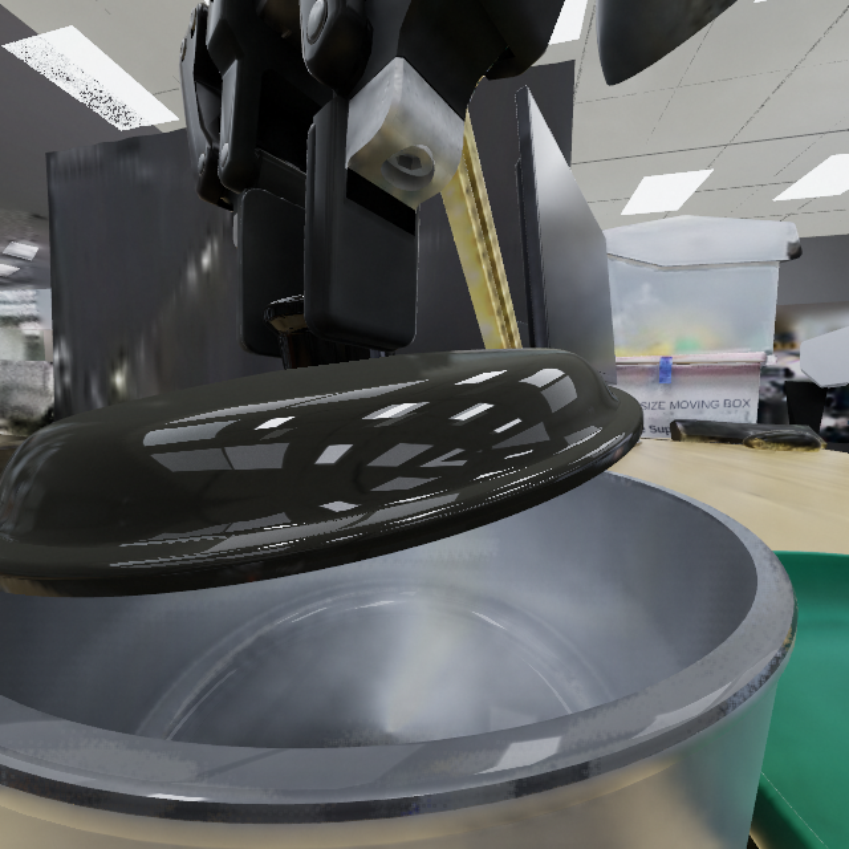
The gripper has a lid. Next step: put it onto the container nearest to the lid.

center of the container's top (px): [391, 483]
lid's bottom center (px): [352, 423]
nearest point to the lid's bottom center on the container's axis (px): [392, 426]
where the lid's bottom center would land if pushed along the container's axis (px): [351, 473]
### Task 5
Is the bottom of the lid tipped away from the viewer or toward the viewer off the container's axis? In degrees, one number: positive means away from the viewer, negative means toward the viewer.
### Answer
7
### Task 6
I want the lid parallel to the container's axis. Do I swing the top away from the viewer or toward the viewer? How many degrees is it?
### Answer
7 degrees away
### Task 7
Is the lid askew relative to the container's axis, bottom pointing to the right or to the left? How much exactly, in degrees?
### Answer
9 degrees right
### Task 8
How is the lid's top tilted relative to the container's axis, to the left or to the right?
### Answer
left
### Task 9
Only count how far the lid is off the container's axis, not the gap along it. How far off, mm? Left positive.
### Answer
9.2 mm
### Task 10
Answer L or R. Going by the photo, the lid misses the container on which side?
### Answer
L
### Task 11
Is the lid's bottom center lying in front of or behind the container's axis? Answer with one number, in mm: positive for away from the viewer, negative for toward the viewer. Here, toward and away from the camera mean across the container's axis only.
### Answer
11.2
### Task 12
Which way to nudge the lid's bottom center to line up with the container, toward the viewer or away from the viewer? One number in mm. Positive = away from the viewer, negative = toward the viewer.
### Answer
-11.2
